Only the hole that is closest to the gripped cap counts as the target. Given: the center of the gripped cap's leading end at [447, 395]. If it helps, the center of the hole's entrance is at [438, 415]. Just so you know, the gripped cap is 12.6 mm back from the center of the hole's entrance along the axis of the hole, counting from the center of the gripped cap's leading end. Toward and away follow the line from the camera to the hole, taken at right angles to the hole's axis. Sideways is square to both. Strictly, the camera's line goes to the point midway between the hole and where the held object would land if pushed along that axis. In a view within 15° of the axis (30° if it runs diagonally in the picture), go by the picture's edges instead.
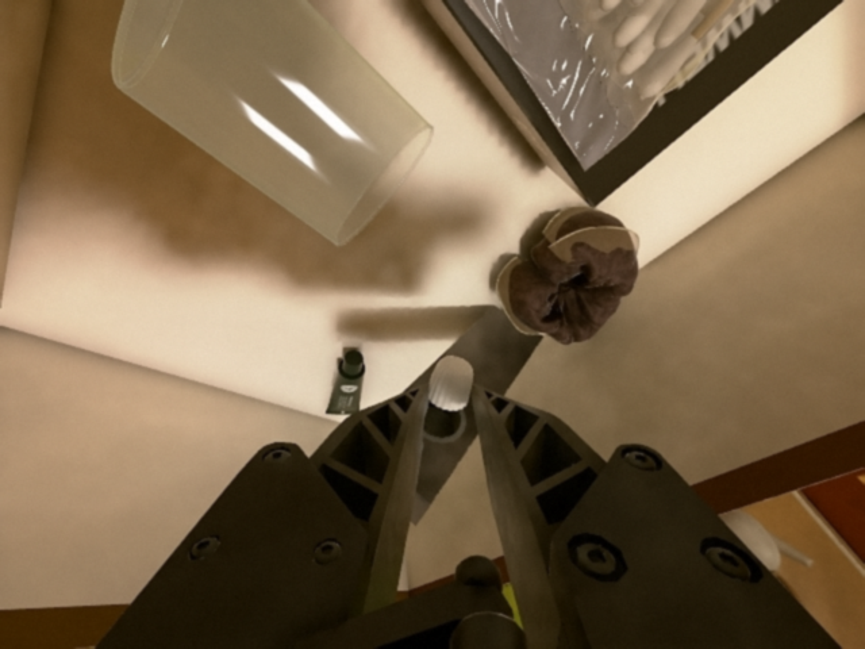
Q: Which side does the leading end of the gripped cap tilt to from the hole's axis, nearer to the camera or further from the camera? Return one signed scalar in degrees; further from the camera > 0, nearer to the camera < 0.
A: -11
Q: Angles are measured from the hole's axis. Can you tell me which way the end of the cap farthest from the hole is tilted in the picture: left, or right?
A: Left
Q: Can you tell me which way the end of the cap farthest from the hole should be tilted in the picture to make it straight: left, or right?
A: Right
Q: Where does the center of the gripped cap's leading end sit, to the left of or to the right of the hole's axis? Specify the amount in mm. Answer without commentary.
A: 0 mm
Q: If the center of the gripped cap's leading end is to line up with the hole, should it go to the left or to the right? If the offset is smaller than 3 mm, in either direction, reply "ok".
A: ok
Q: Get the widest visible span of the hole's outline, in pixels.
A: 49 px
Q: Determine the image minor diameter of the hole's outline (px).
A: 40 px
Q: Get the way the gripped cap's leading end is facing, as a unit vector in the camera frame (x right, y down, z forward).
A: [-0.21, 0.86, 0.47]
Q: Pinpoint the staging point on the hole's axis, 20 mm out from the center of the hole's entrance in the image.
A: [454, 384]
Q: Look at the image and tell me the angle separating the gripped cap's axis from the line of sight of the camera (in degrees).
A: 51 degrees
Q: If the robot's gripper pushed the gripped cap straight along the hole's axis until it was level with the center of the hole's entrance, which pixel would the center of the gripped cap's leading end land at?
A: [437, 414]
